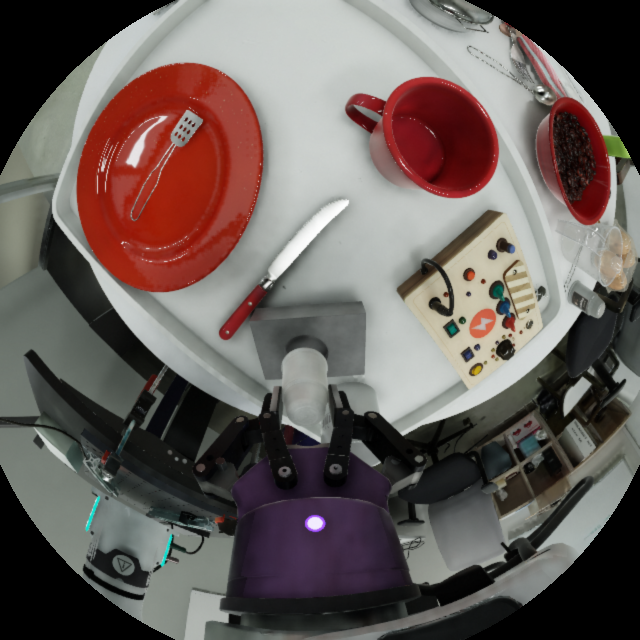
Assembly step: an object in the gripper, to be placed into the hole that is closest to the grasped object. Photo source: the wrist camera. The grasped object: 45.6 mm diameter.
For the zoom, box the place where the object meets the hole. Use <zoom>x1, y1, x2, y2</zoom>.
<zoom>220, 300, 410, 490</zoom>
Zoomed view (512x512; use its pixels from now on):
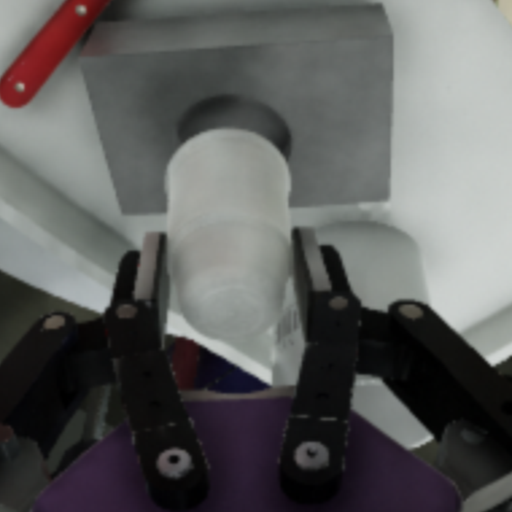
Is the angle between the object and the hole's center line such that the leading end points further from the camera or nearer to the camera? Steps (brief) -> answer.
If it were straight, the object would be seen about 41° from end-on
It's seen about 32° from end-on
Its back end leans 41 - 32 = 9° nearer to the camera, so its leading end points further from the camera
Final answer: further
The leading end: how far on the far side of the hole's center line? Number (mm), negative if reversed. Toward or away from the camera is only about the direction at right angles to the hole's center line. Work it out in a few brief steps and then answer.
Leading end at (227, 182), hole at (231, 145)
Gap along the axis ≈ 27.2 mm
Pushed straight in, it lands at (231, 138)
Its miss has a component of 6.7 px nearer to the camera
Scale that way ≈ 1.98 px/mm
Offset = 6.7 / 1.98 = 3.4 mm
Final answer: -3.4
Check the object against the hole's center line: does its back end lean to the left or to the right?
right
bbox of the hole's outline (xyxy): [172, 95, 291, 189]
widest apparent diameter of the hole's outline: 120 px
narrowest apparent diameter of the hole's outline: 94 px
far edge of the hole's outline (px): (227, 189)
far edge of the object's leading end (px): (224, 232)
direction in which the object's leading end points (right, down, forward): [-0.07, -0.35, 0.94]
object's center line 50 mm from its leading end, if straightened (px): (218, 286)
